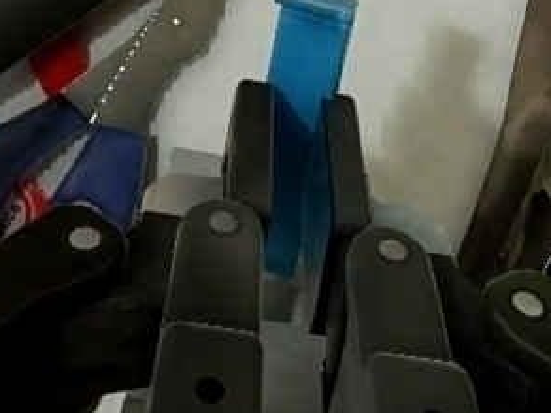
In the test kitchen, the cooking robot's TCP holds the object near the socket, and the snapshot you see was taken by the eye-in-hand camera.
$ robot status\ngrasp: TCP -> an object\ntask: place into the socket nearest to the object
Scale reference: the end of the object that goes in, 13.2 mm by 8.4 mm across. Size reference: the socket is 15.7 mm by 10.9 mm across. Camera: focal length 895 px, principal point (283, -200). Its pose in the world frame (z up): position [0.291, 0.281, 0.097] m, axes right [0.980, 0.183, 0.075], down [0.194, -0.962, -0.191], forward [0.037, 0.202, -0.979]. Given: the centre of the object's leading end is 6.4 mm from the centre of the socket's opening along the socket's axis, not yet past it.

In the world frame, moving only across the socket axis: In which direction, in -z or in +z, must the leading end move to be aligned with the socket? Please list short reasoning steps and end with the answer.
Move right ≈ 0.9 mm, along [0.99, -0.05, 0.12]
Move away from the camera ≈ -3.5 mm, along [0.13, 0.36, -0.92]
z: 0.9 × 0.12 + -3.5 × -0.92 = 3.3 mm
Final answer: +z

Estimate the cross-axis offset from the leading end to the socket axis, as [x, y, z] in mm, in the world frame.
[0.5, -1.3, 3.4]

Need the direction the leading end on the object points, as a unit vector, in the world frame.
[0.02, -0.91, -0.42]

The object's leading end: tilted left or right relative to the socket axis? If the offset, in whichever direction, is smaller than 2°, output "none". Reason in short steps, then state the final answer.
Leading end at (266, 257)
50 mm back along its center line: (314, 31)
If it were straight, that would be at (317, 25)
The difference has a component of 2.1 px left
At about 5.34 px/mm, that's 2.1 / 5.34 = 0.4 mm
Its back end leans asin(0.4 / 50) = 0° that way
Final answer: none

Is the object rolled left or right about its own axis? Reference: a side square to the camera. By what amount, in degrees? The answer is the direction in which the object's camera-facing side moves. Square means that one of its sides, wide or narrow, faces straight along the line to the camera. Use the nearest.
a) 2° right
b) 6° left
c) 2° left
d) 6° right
b

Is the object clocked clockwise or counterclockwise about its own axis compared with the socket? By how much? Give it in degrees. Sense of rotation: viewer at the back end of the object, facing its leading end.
14° clockwise

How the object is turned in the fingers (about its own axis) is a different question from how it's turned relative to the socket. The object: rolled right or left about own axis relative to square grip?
left

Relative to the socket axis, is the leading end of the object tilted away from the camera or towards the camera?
away

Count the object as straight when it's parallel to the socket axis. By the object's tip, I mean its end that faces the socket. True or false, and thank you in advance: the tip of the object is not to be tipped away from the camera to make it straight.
True

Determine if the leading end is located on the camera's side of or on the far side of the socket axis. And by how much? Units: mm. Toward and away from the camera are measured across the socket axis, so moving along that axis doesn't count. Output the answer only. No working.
3.5 mm to the far side

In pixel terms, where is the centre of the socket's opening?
(262, 298)

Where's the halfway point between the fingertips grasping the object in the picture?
(288, 131)

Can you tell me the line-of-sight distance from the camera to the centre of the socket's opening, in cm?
20.1 cm

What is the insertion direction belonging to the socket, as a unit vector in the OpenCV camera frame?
[-0.20, 0.97, 0.17]

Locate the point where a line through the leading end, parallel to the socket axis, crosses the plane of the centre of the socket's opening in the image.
(260, 285)

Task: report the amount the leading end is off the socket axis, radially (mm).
3.7
